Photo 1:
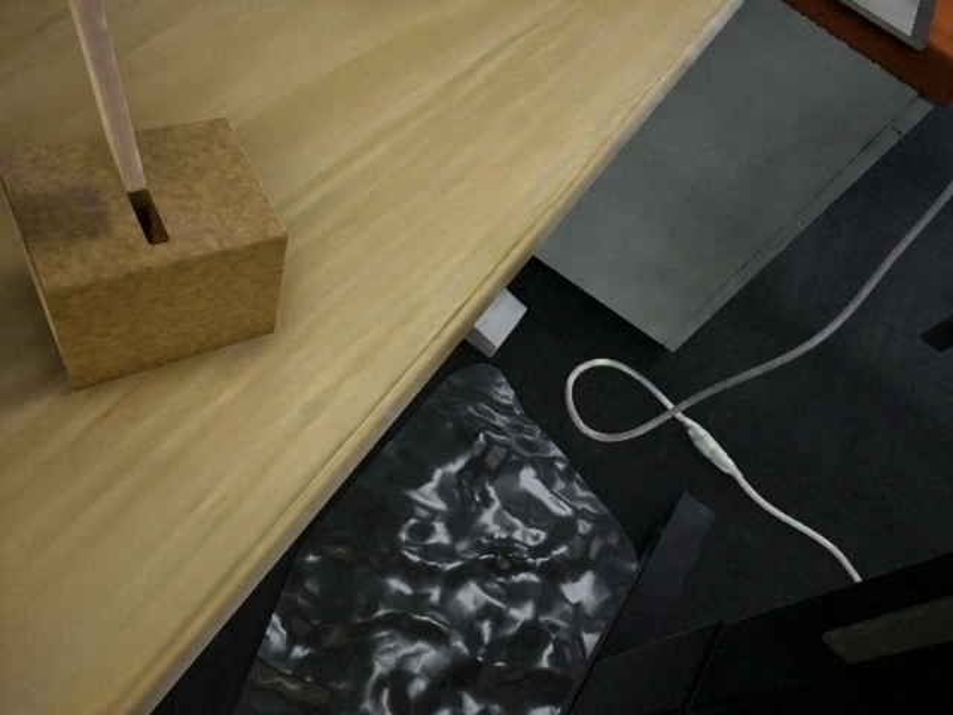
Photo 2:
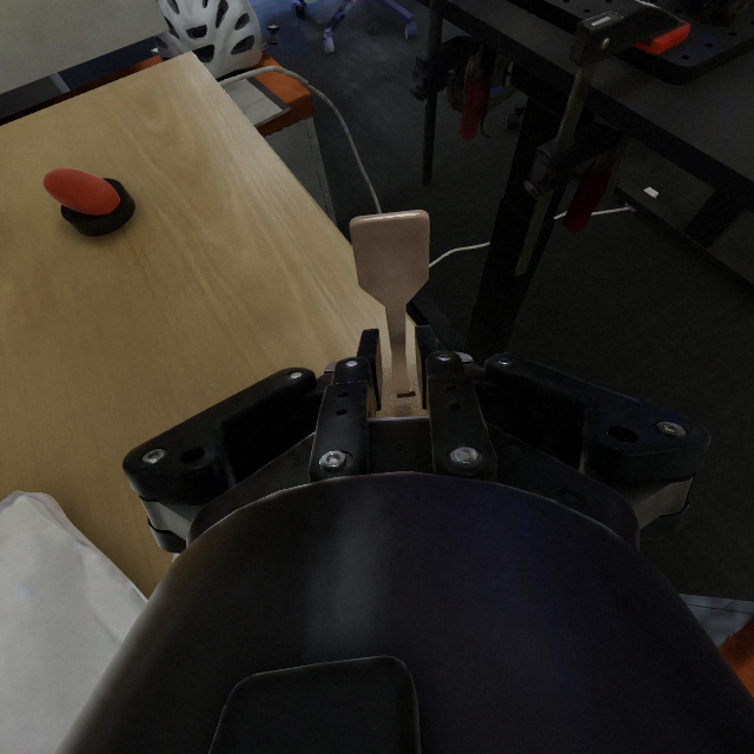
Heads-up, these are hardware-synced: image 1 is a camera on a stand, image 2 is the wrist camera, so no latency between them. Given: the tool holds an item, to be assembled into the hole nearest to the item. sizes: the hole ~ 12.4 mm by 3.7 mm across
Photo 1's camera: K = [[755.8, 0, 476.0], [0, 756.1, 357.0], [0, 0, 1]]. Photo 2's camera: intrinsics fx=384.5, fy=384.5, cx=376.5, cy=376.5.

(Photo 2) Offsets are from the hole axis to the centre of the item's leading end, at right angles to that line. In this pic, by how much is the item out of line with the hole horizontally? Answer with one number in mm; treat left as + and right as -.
+2.8 mm
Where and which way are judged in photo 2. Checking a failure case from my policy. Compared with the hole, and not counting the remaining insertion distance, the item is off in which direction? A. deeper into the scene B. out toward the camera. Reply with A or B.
B
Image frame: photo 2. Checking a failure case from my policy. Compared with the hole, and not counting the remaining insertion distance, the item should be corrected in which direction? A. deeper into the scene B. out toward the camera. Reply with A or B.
A
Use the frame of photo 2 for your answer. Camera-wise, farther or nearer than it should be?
Nearer
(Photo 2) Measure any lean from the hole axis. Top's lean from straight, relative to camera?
5° toward the camera.
